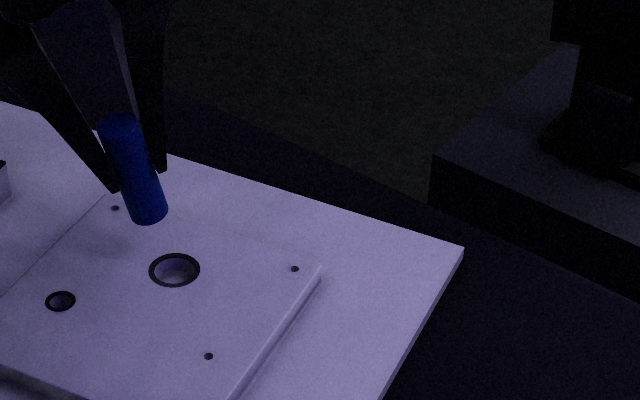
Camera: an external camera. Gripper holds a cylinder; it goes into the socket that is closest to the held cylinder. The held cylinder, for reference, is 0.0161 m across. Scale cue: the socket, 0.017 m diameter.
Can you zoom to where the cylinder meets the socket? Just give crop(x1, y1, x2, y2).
crop(40, 100, 300, 360)
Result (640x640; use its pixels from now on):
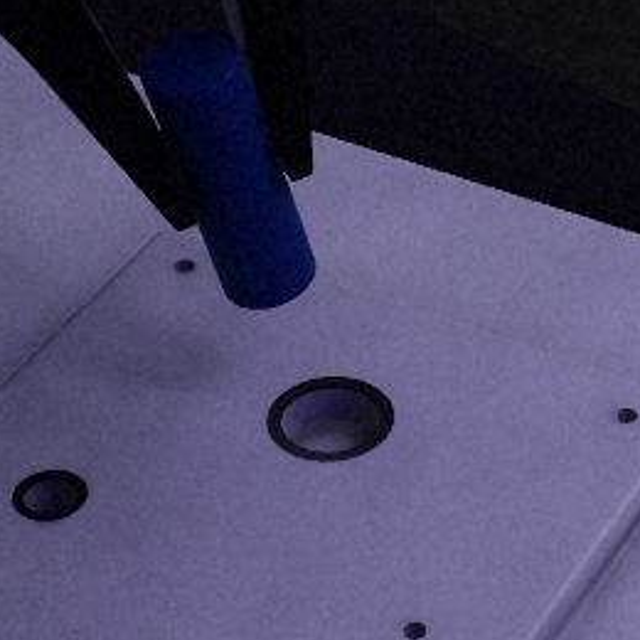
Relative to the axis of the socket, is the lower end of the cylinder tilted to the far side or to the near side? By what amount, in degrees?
6° to the far side
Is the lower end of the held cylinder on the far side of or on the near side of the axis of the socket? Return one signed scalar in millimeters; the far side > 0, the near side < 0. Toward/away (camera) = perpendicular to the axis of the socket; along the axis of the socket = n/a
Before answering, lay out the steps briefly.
Lower end at x=270, y=276, socket at x=330, y=418
Gap along the axis ≈ 28.5 mm
Pushed straight in, it lands at x=280, y=403
Its miss has a component of 19.3 px to the far side
Scale that way ≈ 3.84 px/mm
Offset = 19.3 / 3.84 = 5.0 mm
Answer: 5.0
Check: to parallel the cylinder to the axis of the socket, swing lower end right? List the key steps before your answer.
Lower end at x=270, y=276
30 mm back along its center line: x=222, y=148
If it were straight, that would be at x=258, y=132
The difference has a component of 37.0 px left
At about 6.29 px/mm, that's 37.0 / 6.29 = 5.9 mm
Its tail end leans asin(5.9 / 30) = 11° that way, so its lower end points right
Answer: no
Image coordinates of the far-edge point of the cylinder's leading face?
x=267, y=243
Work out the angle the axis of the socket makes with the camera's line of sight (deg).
48
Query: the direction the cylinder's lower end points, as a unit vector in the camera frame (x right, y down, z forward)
[0.15, 0.69, 0.71]
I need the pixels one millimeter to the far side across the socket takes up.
3.9
